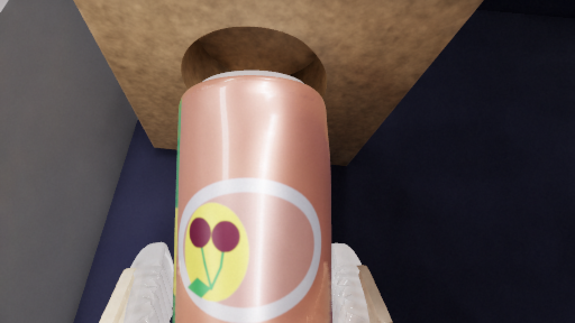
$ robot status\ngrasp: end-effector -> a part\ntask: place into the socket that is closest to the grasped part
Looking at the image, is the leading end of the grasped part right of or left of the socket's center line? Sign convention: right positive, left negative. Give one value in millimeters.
0.3
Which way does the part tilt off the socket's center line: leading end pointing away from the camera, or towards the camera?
towards
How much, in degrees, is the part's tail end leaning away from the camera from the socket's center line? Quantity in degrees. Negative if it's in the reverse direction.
17
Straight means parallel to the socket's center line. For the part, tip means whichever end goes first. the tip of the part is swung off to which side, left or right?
left
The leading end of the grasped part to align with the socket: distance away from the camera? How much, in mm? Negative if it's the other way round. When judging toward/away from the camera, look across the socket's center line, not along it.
4.6
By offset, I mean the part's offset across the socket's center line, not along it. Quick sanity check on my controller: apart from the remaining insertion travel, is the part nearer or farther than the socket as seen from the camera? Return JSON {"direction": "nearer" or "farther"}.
{"direction": "nearer"}
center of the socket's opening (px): [255, 84]
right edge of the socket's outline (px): [325, 94]
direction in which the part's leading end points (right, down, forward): [-0.01, -0.99, 0.13]
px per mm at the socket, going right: 2.1
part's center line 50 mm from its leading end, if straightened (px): [245, 195]
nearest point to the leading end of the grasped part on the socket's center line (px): [254, 99]
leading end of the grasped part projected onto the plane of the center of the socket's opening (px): [256, 78]
